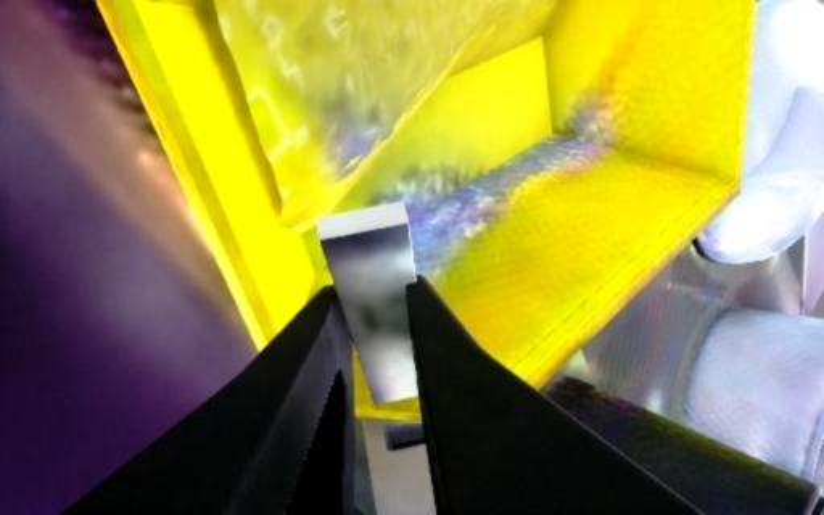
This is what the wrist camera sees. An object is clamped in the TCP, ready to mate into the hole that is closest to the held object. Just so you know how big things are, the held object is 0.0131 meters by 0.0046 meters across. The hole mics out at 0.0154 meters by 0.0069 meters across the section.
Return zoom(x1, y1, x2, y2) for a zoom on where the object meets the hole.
zoom(260, 190, 550, 480)
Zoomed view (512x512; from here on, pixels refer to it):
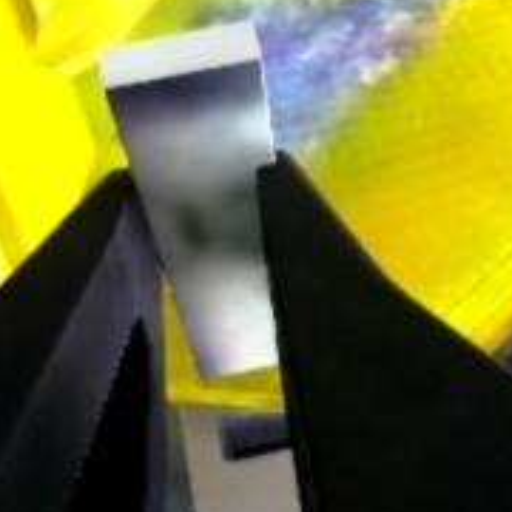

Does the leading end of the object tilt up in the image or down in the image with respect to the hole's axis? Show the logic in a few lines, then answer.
Leading end at [246, 353]
50 mm back along its center line: [189, 92]
If it were straight, that would be at [208, 193]
The difference has a component of 106.5 px up in the image
At about 10.83 px/mm, that's 106.5 / 10.83 = 9.8 mm
Its rear end leans asin(9.8 / 50) = 11° that way, so its leading end points down in the image
Answer: down

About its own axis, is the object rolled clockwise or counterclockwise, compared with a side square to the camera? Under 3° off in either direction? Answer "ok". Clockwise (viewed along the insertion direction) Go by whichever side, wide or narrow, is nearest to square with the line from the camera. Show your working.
Across its leading end, its midline runs from [195, 364] to [296, 342]
Square to the camera, that would run from [195, 365] to [296, 341]
So it's rolled about 1° clockwise
Answer: ok

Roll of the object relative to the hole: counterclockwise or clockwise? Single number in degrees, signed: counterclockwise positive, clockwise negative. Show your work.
Across its leading end, its midline runs from [195, 364] to [296, 342]
Matched to the hole, that would run from [195, 364] to [296, 342]
So it's rolled about 0°
Answer: 0

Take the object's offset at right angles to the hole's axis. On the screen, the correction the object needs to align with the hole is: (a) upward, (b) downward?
(b) downward

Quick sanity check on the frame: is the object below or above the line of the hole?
Above

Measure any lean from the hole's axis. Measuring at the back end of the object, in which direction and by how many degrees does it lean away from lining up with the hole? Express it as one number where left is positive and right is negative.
+2°

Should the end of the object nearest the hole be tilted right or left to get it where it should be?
left

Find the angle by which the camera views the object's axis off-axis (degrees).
26

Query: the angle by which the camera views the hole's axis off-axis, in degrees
10

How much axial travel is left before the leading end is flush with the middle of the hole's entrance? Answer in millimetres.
Unclear from nearly end-on: about 21 to 37 mm. A look from the side would help.

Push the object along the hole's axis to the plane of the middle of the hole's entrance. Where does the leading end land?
[258, 403]
